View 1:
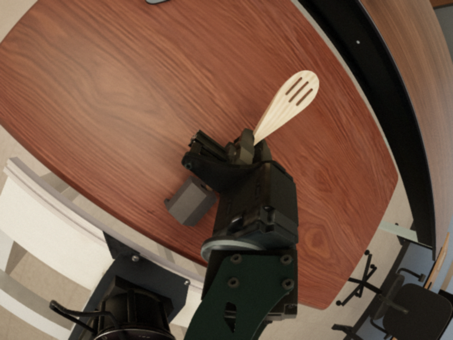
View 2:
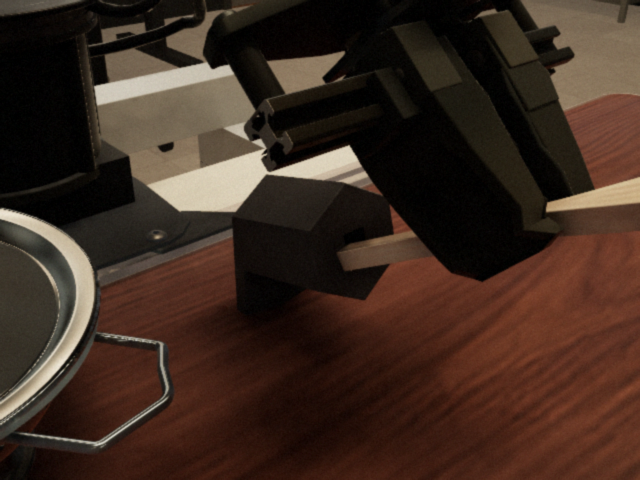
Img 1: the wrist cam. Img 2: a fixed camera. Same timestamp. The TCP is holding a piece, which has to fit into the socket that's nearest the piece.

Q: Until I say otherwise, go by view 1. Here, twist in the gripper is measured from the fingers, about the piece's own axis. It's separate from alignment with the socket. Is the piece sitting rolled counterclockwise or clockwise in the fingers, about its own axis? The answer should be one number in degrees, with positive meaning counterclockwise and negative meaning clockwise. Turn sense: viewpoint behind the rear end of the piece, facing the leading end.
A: 6
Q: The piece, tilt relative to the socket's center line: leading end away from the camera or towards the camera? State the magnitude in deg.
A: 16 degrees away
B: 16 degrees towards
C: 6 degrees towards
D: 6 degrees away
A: A
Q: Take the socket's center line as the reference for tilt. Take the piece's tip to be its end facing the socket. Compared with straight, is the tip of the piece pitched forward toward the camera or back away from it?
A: The tip is pitched back away from the camera.
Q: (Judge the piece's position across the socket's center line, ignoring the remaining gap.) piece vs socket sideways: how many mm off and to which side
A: 4.1 mm, right
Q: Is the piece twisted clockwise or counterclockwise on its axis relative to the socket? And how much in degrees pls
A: 5 degrees counterclockwise
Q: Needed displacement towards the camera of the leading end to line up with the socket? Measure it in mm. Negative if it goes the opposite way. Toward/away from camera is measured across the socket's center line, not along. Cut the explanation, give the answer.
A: 4.2
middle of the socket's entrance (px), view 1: [203, 187]
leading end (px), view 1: [208, 188]
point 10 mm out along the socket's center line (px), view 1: [210, 179]
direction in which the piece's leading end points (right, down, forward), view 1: [-0.63, 0.67, 0.40]
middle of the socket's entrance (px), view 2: [355, 243]
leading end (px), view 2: [345, 257]
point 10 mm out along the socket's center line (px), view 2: [380, 248]
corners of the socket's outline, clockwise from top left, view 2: [343, 235], [363, 226], [367, 251], [348, 260]
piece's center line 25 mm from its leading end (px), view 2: [410, 244]
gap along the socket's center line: 1.1 mm
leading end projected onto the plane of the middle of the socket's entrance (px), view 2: [343, 257]
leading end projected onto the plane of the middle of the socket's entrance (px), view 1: [207, 189]
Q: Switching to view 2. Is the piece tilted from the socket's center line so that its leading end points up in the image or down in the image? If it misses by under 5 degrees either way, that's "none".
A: down
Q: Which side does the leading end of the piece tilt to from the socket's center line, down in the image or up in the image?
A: down
